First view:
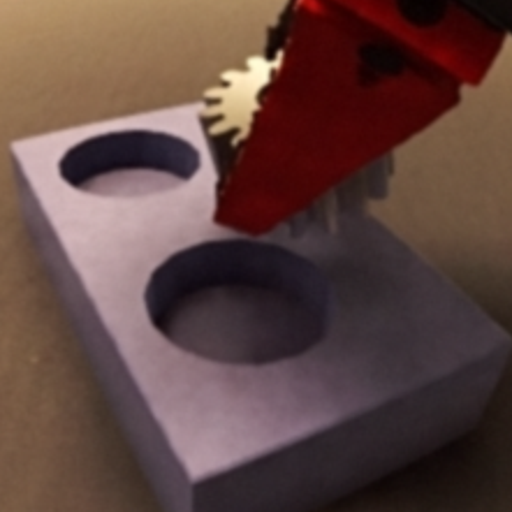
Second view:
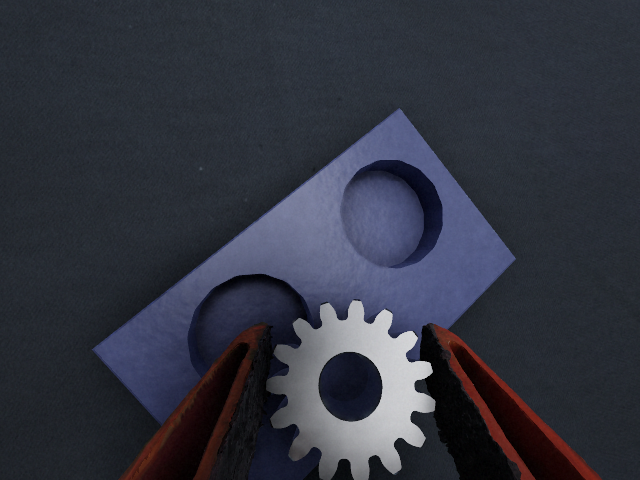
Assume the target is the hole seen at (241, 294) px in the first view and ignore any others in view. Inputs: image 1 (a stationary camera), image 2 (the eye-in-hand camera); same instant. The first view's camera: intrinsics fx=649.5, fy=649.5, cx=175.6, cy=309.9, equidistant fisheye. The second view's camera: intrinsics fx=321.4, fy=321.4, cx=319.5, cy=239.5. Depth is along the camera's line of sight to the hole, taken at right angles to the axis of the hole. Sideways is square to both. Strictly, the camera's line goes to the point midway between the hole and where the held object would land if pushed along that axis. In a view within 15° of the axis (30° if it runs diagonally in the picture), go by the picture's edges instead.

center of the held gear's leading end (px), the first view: [308, 178]
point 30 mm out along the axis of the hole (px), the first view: [248, 179]
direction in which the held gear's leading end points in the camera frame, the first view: [0.28, 0.62, 0.73]
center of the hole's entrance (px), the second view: [253, 336]
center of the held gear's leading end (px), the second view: [344, 375]
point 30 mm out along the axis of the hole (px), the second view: [253, 360]
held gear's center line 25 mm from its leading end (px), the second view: [350, 385]
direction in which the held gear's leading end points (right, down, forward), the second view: [0.01, 0.30, 0.95]
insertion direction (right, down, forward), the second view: [-0.20, 0.08, 0.98]
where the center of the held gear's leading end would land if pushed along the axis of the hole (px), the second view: [332, 360]
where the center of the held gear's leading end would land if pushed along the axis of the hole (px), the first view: [301, 232]

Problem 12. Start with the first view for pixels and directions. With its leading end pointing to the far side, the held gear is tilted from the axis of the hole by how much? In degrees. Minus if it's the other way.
11

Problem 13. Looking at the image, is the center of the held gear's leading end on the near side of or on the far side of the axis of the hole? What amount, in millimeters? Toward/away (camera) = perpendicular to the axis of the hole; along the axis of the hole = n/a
far side, 27.4 mm

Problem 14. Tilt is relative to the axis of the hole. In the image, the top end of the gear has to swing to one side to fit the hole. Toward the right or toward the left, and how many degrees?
Toward the right, 14°

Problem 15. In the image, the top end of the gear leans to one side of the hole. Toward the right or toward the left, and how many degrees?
Toward the left, 14°

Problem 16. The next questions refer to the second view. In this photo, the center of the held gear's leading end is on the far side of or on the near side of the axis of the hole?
far side
